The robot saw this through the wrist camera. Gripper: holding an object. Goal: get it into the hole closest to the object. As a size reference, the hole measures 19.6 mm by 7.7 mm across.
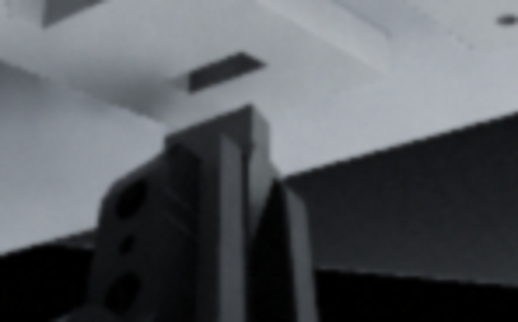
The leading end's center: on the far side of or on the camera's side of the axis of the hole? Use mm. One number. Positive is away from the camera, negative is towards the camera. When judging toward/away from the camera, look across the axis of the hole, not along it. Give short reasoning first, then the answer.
Leading end at (216, 131), hole at (214, 74)
Gap along the axis ≈ 10.2 mm
Pushed straight in, it lands at (216, 78)
Its miss has a component of 3.5 px away from the camera
Scale that way ≈ 2.24 px/mm
Offset = 3.5 / 2.24 = 1.6 mm
Answer: 1.6
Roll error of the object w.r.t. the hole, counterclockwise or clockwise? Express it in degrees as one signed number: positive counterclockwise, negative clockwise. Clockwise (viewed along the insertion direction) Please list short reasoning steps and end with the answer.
Across its leading end, its midline runs from (173, 147) to (261, 114)
Matched to the hole, that would run from (179, 152) to (256, 109)
So it's rolled about 10° clockwise
Answer: -10
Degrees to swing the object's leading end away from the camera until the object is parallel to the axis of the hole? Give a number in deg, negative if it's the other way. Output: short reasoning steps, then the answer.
If it were straight, the object would be seen about 69° from end-on
It's seen about 48° from end-on
Its back end leans 69 - 48 = 21° towards the camera, so its leading end points away from the camera
Answer: -21
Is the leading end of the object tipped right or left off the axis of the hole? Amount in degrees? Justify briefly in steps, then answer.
Leading end at (216, 131)
10 mm back along its center line: (214, 176)
If it were straight, that would be at (217, 186)
The difference has a component of 3.0 px left
At about 5.86 px/mm, that's 3.0 / 5.86 = 0.5 mm
Its back end leans asin(0.5 / 10) = 3° that way, so its leading end points right
Answer: Right, 3°
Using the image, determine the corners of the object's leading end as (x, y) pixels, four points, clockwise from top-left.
(164, 136), (252, 103), (270, 125), (183, 157)
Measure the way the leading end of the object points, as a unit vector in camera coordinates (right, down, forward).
[0.02, -0.59, 0.81]
